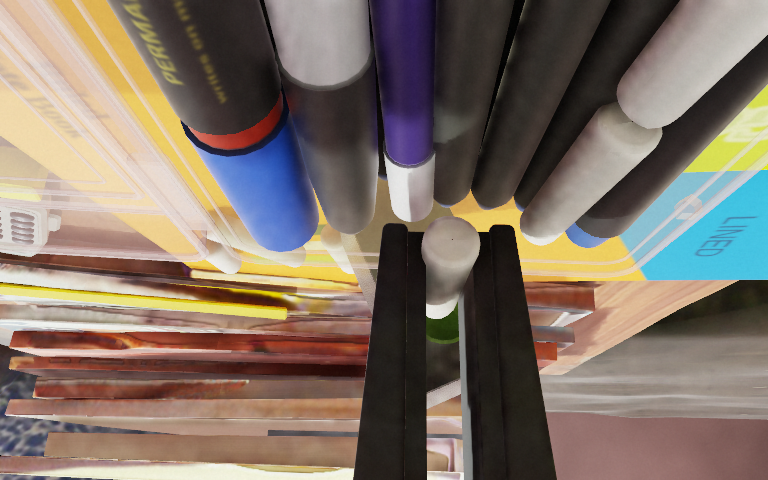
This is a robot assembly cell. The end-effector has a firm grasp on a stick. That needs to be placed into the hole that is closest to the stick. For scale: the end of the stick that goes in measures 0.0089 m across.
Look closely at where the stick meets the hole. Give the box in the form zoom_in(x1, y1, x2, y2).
zoom_in(360, 200, 510, 350)
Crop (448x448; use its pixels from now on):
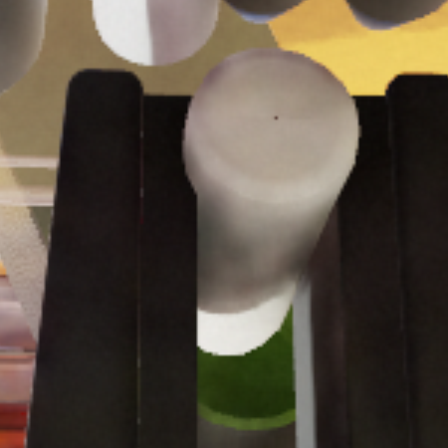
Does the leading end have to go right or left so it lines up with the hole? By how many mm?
right, 2.1 mm
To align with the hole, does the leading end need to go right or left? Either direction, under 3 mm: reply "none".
none
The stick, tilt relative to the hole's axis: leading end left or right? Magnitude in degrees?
0 degrees
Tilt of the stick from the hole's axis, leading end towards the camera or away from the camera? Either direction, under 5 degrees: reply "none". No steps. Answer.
none
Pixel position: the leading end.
(226, 300)
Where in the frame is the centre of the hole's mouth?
(249, 326)
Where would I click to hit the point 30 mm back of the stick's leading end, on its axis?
(265, 160)
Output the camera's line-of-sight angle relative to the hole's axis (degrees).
15 degrees
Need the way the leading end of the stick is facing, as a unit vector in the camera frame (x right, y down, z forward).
[0.01, 0.35, 0.94]
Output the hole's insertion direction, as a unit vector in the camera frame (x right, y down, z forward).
[0.00, 0.36, 0.93]
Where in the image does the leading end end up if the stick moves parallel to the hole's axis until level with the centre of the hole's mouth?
(221, 319)
